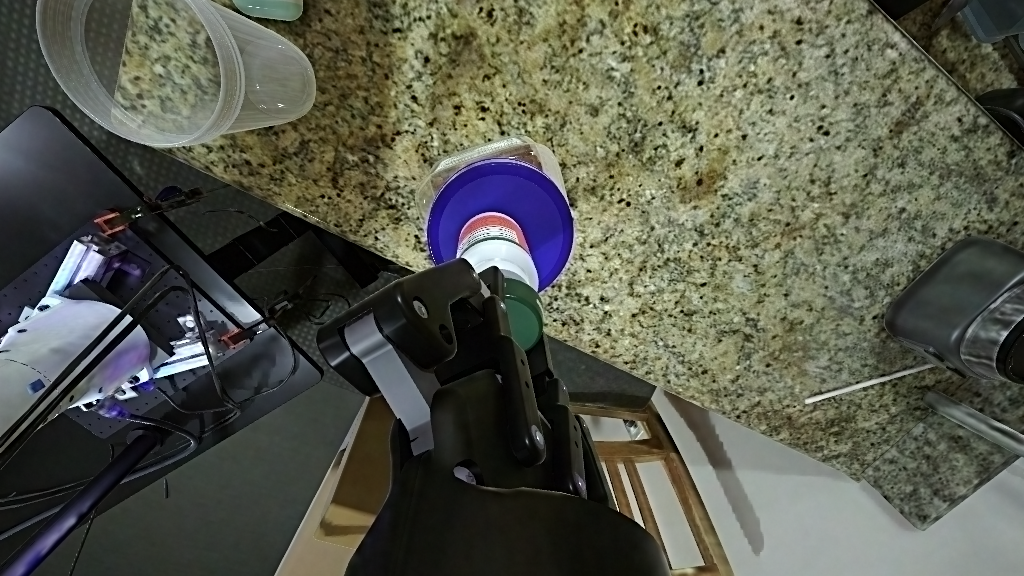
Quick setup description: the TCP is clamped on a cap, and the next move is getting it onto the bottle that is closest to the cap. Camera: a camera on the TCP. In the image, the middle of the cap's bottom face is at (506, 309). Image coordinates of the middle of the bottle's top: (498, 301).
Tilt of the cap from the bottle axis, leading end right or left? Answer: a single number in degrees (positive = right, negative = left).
+10
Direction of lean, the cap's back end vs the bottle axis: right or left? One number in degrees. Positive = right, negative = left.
-10
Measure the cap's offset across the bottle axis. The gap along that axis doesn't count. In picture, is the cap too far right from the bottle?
Yes
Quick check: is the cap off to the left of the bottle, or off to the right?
It's off to the right.
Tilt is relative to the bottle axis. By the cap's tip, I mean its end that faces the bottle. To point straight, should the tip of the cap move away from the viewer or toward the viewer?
away
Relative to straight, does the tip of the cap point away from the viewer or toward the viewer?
toward
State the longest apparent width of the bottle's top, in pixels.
70
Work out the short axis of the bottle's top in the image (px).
63
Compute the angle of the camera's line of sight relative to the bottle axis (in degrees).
26
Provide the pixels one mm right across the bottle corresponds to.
1.9
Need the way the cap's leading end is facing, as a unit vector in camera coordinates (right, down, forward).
[0.09, -0.54, 0.84]
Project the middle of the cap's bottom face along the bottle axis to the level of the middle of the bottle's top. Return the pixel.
(505, 300)
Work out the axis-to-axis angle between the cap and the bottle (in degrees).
13
